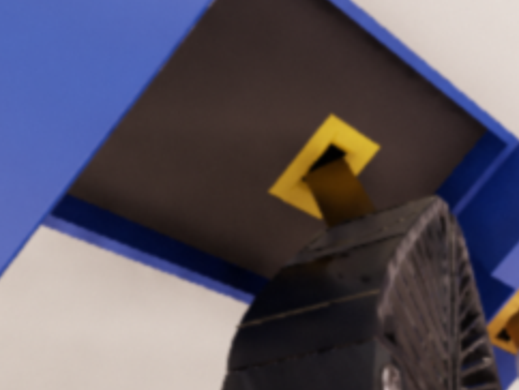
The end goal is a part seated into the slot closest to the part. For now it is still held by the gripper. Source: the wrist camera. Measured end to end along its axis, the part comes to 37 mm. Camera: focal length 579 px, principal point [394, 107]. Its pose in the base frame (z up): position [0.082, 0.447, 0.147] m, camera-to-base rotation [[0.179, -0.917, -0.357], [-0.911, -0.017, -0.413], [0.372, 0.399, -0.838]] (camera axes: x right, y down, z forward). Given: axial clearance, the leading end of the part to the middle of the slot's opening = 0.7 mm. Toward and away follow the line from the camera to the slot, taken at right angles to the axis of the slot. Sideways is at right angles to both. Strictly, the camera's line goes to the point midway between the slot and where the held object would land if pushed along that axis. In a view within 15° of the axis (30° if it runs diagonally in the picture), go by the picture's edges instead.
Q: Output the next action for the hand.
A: Twist the part 31° counterclockwise, as seen from its rear end. Then push it straight in.

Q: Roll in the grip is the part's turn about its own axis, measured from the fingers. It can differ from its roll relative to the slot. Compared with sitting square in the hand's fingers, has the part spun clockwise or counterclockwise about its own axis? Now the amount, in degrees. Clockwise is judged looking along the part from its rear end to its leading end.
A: 14° clockwise

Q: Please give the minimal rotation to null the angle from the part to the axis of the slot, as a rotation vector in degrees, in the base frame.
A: [-1, 1, 0]

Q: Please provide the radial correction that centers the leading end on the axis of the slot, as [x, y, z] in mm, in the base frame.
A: [0.6, 0.0, 0.0]

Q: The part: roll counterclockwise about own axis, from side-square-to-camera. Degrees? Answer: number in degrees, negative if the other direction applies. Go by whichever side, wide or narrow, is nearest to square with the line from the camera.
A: -5

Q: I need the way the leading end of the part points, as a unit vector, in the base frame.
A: [0.01, 0.01, -1.00]

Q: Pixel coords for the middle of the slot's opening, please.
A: [325, 169]

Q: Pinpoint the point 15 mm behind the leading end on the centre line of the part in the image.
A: [343, 204]

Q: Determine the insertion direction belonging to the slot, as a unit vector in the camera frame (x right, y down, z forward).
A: [-0.37, -0.40, 0.84]

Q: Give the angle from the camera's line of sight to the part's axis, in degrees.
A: 35

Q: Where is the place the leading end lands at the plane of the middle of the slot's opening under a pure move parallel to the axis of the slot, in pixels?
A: [325, 171]
